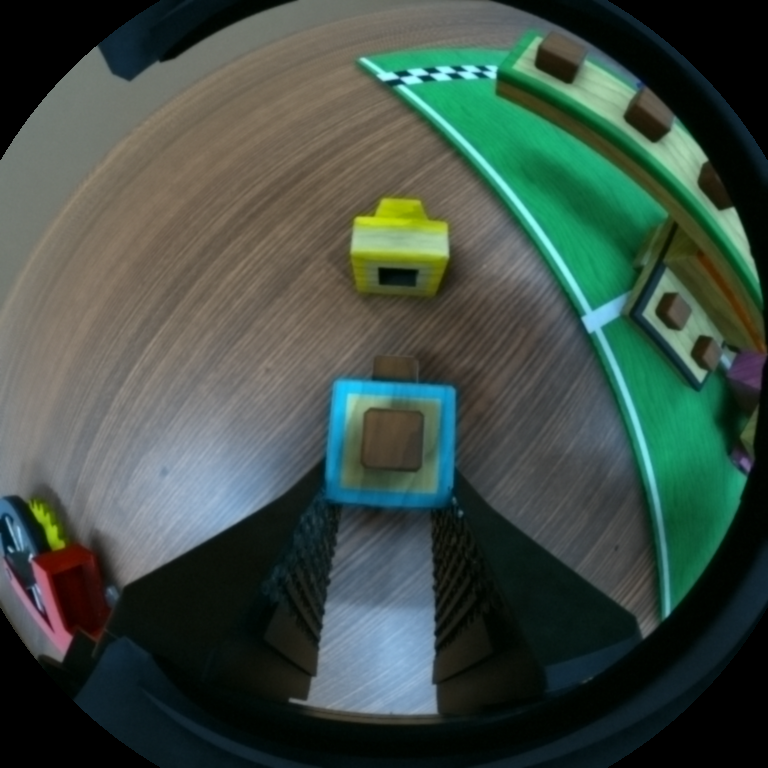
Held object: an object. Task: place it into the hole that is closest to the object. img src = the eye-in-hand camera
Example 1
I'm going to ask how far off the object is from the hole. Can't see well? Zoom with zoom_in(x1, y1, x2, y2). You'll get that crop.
zoom_in(230, 240, 570, 580)
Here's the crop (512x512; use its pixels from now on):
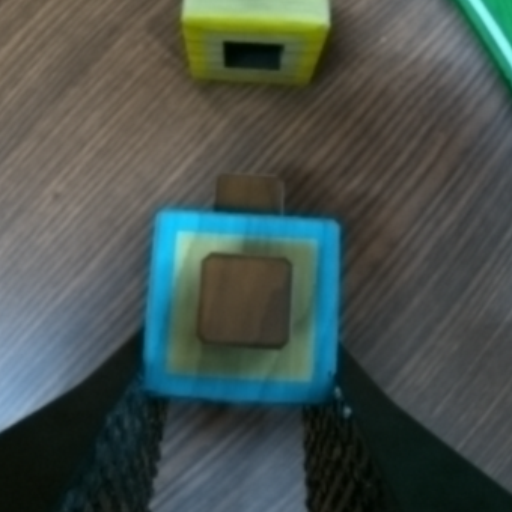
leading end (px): (248, 182)
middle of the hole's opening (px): (252, 56)
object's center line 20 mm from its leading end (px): (243, 278)
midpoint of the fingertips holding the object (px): (238, 342)
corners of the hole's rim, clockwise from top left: (222, 40), (285, 44), (279, 71), (223, 67)
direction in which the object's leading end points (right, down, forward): [0.06, -0.96, 0.28]
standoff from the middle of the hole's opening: 31.9 mm

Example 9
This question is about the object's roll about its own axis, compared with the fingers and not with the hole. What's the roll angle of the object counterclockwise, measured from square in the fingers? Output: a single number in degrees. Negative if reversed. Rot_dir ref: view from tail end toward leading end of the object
-1

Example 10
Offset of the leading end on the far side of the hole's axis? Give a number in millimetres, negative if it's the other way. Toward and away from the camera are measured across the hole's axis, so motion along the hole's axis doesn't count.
-5.0

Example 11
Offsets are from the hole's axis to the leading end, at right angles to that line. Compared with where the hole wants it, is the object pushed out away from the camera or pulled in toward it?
Pulled in

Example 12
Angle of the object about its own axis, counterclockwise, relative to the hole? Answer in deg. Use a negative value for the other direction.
0

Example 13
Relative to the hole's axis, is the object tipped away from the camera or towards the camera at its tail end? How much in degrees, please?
towards, 9°

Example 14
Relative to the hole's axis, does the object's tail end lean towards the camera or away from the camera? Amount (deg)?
towards, 9°
